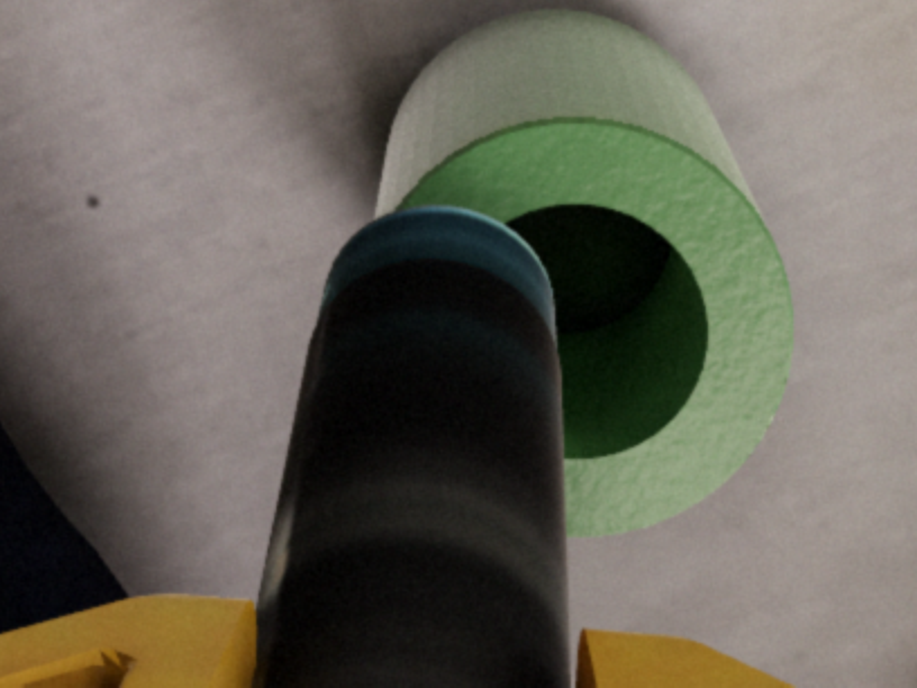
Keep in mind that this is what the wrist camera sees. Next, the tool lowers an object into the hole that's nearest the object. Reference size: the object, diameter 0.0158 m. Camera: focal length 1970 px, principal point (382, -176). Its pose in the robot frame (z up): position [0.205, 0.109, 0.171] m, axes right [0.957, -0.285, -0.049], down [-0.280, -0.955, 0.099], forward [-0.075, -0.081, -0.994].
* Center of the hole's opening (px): (575, 332)
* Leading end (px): (438, 304)
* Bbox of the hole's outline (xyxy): [444, 204, 707, 458]
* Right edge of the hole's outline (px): (708, 328)
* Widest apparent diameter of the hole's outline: 264 px
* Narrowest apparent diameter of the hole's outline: 253 px
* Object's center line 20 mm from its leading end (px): (421, 512)
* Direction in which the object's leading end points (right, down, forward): [0.07, -0.34, 0.94]
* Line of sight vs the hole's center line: 20°
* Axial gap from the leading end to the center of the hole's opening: 9.5 mm
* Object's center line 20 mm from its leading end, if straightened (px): (430, 430)
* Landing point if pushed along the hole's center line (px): (441, 258)
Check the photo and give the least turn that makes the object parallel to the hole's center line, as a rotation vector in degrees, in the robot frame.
[-13, 5, 0]
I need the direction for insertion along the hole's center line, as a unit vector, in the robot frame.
[0.00, 0.00, -1.00]
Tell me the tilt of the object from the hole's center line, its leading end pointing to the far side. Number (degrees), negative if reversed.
-14
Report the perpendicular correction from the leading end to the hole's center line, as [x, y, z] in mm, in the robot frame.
[7.4, -7.6, 0.0]
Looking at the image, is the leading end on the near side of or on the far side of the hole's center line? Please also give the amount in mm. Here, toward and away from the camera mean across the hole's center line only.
5.6 mm to the near side
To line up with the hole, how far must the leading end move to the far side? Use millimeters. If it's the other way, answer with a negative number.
5.6
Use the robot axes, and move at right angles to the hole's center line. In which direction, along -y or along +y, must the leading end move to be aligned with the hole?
-y
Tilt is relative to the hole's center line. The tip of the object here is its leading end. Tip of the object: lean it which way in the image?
Left
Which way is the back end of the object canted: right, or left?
It's canted left.
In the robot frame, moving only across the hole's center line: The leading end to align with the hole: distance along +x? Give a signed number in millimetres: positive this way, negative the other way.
7.4
